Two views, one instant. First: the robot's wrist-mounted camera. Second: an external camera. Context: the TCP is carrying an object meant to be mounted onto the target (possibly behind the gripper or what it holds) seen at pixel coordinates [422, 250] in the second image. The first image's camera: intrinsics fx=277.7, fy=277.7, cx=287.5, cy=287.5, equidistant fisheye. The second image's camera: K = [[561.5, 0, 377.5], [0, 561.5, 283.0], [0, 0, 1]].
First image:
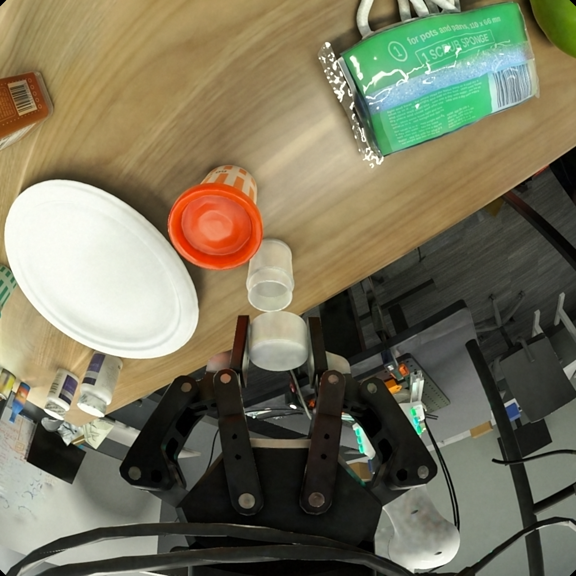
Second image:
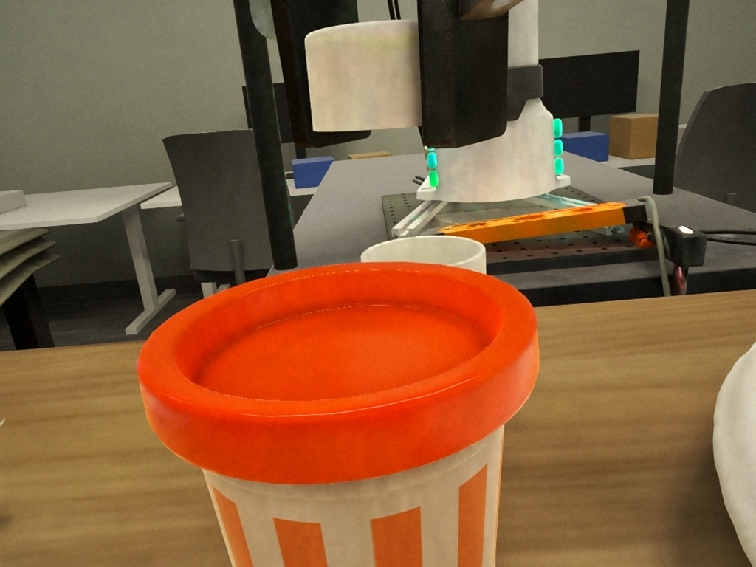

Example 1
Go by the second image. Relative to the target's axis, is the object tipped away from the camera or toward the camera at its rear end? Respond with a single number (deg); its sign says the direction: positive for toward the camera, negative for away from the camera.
-1
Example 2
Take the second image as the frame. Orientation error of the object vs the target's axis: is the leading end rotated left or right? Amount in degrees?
Left, 1 degree
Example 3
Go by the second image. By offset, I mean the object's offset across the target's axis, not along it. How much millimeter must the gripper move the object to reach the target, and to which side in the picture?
6 mm to the right
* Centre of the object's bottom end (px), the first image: [278, 328]
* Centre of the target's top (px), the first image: [269, 297]
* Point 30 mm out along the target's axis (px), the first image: [268, 333]
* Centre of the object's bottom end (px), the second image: [386, 126]
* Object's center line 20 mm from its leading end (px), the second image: [380, 29]
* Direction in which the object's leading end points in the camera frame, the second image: [0.07, 0.95, 0.31]
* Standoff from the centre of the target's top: 29 mm
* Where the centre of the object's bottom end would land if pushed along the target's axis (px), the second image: [396, 251]
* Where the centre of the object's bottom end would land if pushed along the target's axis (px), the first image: [278, 293]
